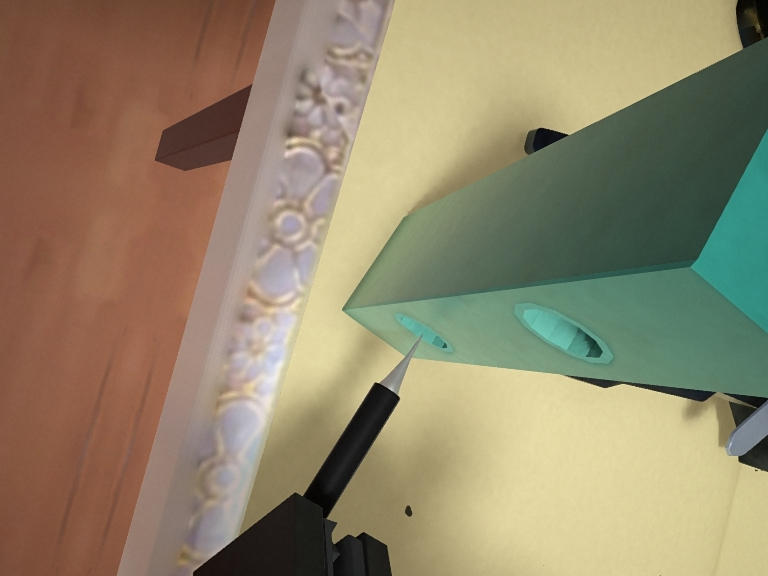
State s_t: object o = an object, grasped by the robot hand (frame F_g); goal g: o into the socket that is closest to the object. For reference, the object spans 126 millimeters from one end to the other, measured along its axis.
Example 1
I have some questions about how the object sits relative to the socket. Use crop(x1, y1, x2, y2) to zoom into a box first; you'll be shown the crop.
crop(340, 300, 500, 460)
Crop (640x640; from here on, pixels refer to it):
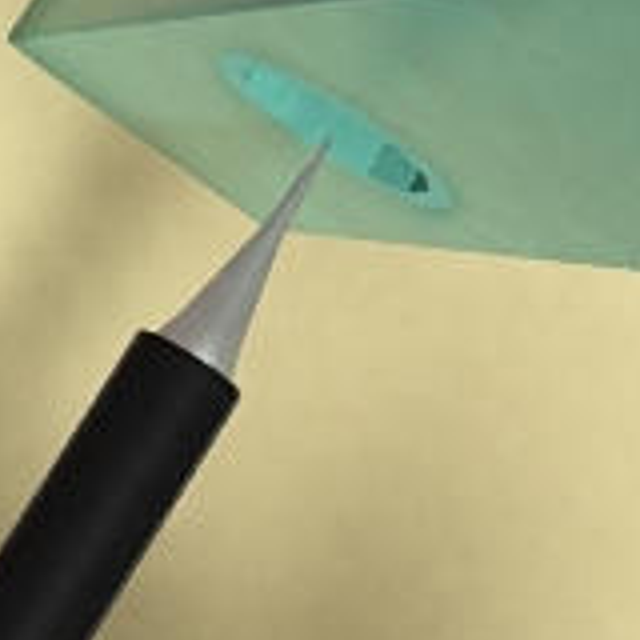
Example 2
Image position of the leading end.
(332, 135)
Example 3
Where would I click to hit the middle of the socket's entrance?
(334, 131)
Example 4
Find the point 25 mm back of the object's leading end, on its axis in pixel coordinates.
(76, 544)
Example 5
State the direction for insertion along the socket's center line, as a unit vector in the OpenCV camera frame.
[0.54, -0.81, 0.23]
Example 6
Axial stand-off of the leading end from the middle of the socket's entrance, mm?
0.8 mm
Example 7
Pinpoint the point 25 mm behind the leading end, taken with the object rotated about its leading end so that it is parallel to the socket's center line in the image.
(74, 542)
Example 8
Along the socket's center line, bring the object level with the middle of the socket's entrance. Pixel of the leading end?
(341, 121)
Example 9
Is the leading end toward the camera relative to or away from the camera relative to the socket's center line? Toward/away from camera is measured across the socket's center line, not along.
toward
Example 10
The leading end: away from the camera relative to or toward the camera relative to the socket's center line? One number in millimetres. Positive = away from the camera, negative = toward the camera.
-3.1
